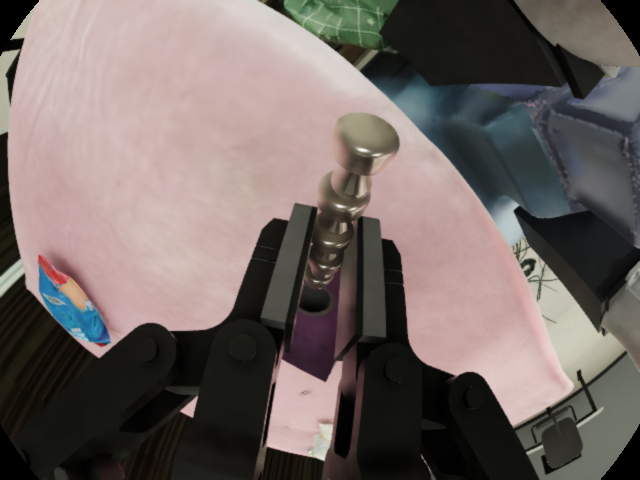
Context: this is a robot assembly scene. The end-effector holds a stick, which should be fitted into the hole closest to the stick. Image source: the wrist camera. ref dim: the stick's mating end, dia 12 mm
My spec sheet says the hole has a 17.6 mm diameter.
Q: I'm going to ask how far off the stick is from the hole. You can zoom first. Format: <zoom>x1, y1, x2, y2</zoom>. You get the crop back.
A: <zoom>220, 190, 400, 370</zoom>
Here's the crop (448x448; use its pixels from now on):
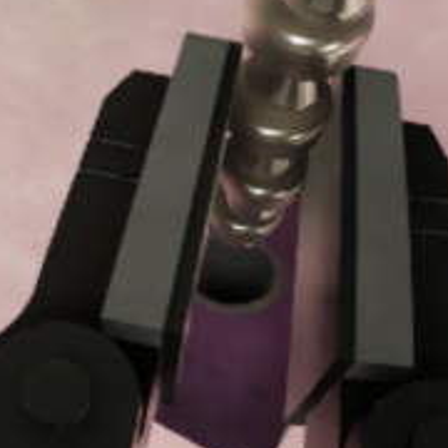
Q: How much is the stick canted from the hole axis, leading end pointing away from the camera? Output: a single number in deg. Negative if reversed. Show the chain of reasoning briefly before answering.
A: If it were straight, the stick would be seen about 49° from end-on
It's seen about 18° from end-on
Its tail end leans 49 - 18 = 31° towards the camera, so its leading end points away from the camera
Final answer: +31
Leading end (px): [238, 228]
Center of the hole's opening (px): [229, 269]
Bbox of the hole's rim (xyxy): [183, 237, 275, 304]
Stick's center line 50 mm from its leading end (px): [282, 89]
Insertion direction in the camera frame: [-0.17, 0.83, 0.52]
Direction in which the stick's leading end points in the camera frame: [-0.11, 0.44, 0.89]
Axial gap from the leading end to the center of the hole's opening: 10.3 mm
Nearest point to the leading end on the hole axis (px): [238, 229]
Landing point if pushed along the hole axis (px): [229, 268]
